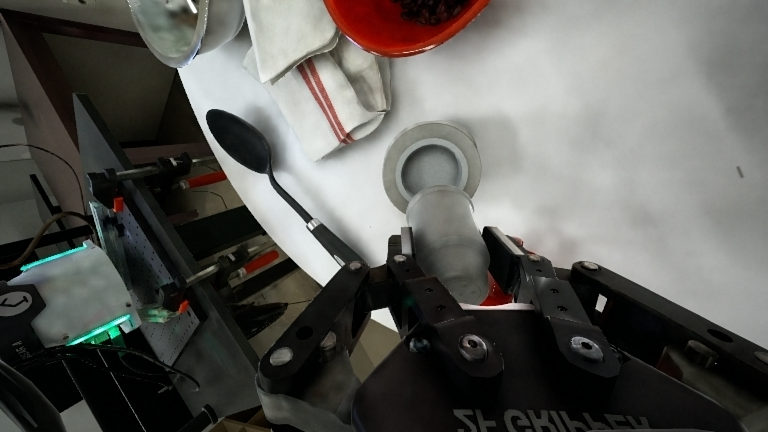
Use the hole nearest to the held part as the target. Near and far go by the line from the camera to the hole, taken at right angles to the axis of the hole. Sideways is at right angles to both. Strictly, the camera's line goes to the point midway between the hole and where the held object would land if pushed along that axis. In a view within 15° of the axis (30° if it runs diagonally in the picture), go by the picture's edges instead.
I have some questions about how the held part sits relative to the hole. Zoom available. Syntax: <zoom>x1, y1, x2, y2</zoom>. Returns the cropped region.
<zoom>330, 110, 550, 330</zoom>
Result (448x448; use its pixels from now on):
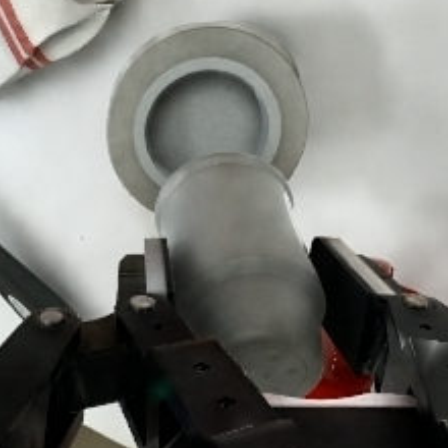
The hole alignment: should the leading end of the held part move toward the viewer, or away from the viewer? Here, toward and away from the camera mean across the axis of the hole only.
Toward
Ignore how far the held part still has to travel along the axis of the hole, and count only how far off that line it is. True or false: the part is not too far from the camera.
False
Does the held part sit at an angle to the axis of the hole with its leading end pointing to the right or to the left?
Right
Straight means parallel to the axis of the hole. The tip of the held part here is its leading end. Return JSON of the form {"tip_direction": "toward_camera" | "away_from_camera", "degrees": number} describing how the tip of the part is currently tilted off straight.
{"tip_direction": "toward_camera", "degrees": 10}
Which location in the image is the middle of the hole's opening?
(206, 132)
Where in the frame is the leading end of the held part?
(222, 210)
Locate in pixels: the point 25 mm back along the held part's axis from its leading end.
(233, 255)
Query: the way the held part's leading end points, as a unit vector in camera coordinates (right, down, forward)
[0.04, -0.55, 0.83]
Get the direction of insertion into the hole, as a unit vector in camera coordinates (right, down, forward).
[0.02, -0.37, 0.93]
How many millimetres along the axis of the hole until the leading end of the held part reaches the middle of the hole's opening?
Can't tell exactly at this size: about 17 to 39 mm. A closer look would settle it.
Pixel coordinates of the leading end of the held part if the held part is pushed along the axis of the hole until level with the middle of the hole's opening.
(209, 182)
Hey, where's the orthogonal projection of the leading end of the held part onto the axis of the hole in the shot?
(219, 154)
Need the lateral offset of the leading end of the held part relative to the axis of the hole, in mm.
19.7
